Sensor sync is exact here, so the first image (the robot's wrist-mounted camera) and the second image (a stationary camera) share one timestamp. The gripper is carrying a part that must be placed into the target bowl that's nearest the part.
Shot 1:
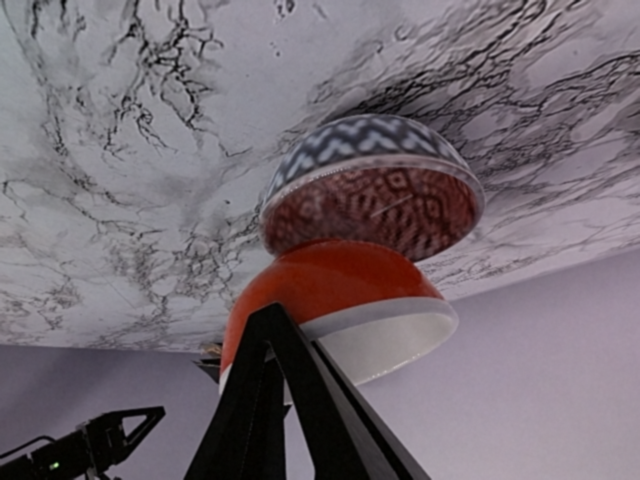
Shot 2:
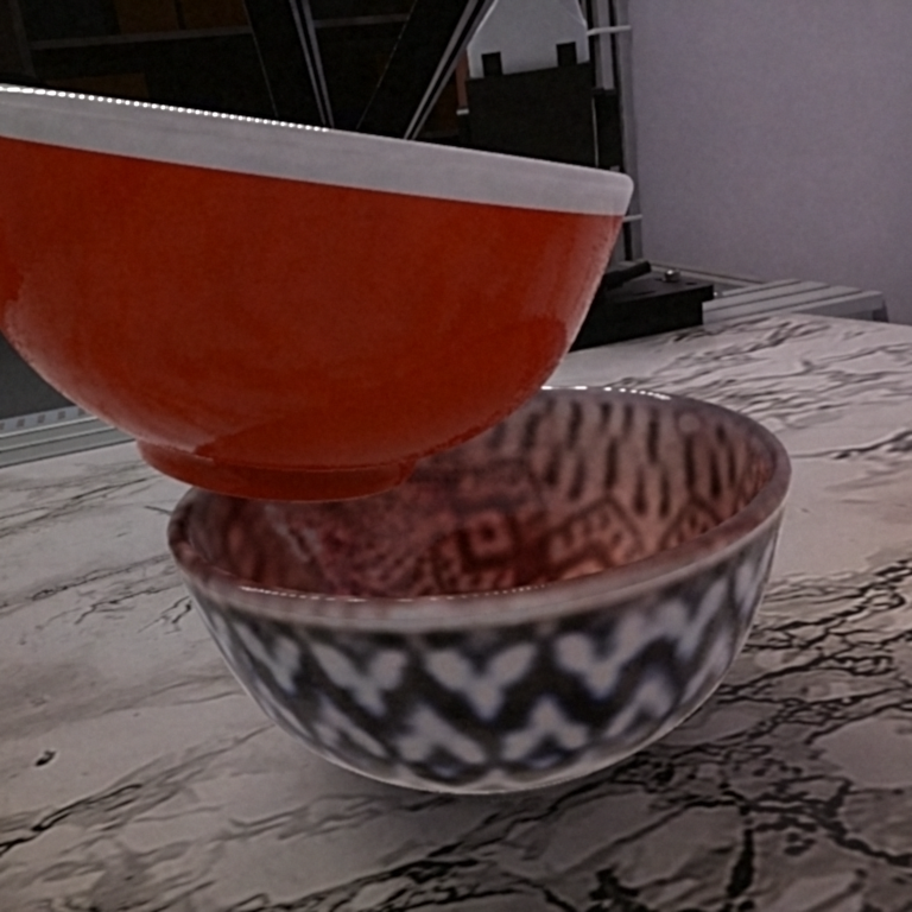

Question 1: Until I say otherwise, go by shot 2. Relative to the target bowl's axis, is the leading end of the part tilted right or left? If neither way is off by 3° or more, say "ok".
left

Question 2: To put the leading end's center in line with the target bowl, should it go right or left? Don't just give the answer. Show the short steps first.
Leading end at (279, 453), target bowl at (472, 463)
Gap along the axis ≈ 7.2 mm
Pushed straight in, it lands at (285, 487)
Its miss has a component of 188.6 px left
Scale that way ≈ 5.03 px/mm
Offset = 188.6 / 5.03 = 37.5 mm
So: right
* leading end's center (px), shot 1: (312, 265)
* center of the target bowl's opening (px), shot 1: (368, 235)
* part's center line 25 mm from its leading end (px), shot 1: (324, 302)
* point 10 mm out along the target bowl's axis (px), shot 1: (371, 251)
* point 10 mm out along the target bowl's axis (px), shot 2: (467, 415)
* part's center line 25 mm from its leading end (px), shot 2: (289, 328)
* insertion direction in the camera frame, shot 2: [0.12, 0.94, 0.31]
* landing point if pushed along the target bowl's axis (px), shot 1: (311, 254)

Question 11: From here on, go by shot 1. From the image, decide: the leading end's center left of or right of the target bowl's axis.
left

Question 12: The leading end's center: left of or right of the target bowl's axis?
left
